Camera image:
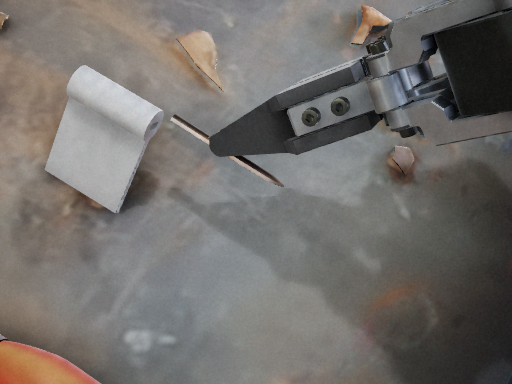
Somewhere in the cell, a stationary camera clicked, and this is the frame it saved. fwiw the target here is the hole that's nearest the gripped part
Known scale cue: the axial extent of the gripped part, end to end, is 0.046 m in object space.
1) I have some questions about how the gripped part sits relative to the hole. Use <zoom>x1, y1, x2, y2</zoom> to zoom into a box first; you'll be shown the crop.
<zoom>130, 50, 230, 150</zoom>
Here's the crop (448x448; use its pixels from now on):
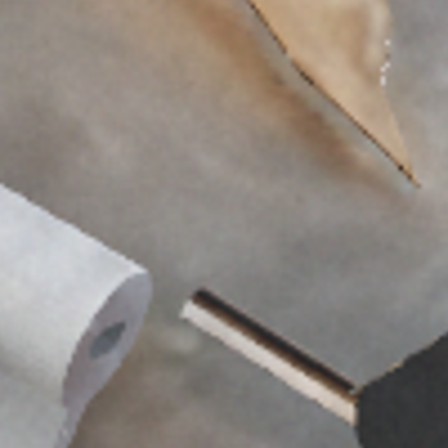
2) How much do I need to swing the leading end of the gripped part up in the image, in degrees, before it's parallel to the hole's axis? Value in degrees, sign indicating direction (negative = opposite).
-2
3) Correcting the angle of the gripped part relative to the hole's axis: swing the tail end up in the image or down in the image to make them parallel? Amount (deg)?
up, 2°
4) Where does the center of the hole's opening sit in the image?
(106, 340)
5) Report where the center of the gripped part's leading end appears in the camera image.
(192, 300)
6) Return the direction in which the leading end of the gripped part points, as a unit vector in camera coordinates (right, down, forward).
[-0.84, -0.53, 0.15]
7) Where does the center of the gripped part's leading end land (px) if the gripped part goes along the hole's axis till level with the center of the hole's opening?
(146, 273)
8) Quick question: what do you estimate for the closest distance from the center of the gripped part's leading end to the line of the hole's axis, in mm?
6 mm
